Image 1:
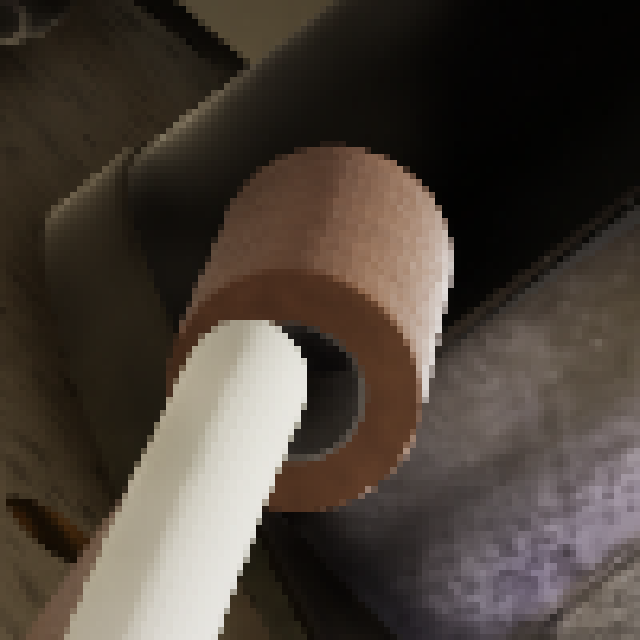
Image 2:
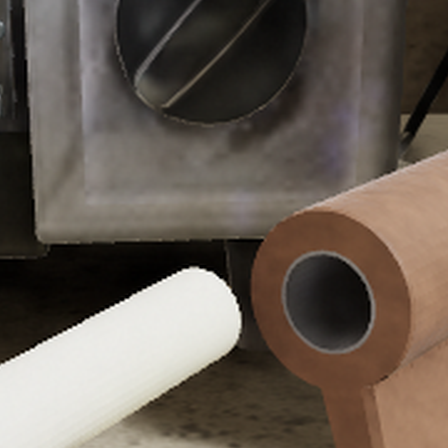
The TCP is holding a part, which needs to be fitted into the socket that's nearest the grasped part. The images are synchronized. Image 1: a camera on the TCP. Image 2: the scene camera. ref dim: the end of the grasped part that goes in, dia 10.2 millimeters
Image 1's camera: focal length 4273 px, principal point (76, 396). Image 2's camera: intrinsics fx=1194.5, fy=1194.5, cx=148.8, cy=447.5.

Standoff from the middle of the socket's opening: 13.9 mm
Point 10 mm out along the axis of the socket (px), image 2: (278, 328)
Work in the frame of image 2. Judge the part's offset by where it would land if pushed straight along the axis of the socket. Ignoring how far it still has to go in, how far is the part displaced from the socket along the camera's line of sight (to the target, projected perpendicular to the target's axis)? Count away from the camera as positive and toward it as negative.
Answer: +3.9 mm
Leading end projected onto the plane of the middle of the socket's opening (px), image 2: (282, 274)
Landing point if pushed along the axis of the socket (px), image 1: (268, 321)
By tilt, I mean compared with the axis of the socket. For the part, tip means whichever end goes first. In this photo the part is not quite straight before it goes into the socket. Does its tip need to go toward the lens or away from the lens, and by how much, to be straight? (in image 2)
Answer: Away from the lens, 3°
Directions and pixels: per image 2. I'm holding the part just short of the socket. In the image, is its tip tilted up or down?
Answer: Up
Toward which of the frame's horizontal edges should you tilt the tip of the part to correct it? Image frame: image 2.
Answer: Toward the bottom edge
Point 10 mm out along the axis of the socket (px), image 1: (281, 430)
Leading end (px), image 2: (211, 307)
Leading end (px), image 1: (251, 371)
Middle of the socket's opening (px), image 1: (293, 392)
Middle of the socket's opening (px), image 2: (327, 303)
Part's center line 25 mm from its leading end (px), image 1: (196, 482)
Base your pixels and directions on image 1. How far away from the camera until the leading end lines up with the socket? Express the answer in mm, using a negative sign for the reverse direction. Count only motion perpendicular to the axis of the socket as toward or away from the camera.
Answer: 5.3
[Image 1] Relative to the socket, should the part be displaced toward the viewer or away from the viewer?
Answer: Away from the viewer
